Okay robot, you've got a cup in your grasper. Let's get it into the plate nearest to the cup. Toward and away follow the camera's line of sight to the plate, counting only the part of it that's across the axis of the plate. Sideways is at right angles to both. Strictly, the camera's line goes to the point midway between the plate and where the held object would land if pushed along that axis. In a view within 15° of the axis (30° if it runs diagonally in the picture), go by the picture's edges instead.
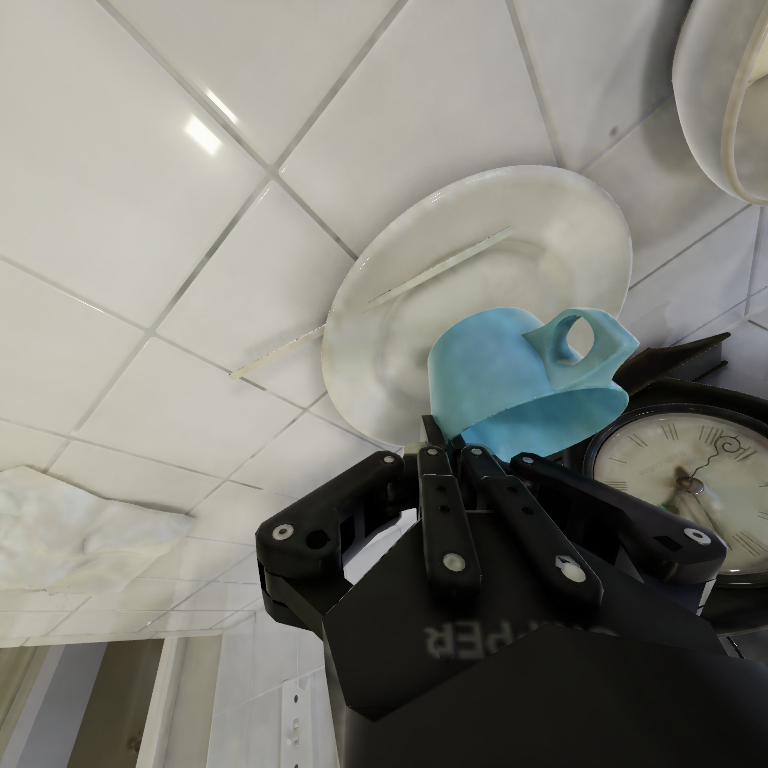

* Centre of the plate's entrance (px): (479, 354)
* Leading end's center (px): (480, 347)
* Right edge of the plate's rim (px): (621, 252)
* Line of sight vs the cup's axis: 56°
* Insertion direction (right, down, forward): [-0.23, -0.66, 0.71]
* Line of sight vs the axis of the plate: 48°
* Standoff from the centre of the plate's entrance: 8.1 mm
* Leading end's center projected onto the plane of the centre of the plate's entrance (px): (474, 340)
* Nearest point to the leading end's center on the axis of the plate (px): (484, 361)

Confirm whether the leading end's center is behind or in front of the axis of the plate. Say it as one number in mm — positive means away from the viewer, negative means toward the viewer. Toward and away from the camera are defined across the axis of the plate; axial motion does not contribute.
-13.4

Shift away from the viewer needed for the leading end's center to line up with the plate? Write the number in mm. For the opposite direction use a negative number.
13.4

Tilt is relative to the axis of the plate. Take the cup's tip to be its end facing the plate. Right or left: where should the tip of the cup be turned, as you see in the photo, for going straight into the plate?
left

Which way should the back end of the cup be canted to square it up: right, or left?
It should be canted right.

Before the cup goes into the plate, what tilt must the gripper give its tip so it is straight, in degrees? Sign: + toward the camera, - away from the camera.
-9°

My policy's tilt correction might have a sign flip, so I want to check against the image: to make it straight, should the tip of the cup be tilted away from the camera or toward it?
The tip should be tilted away from the camera.
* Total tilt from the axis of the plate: 13°
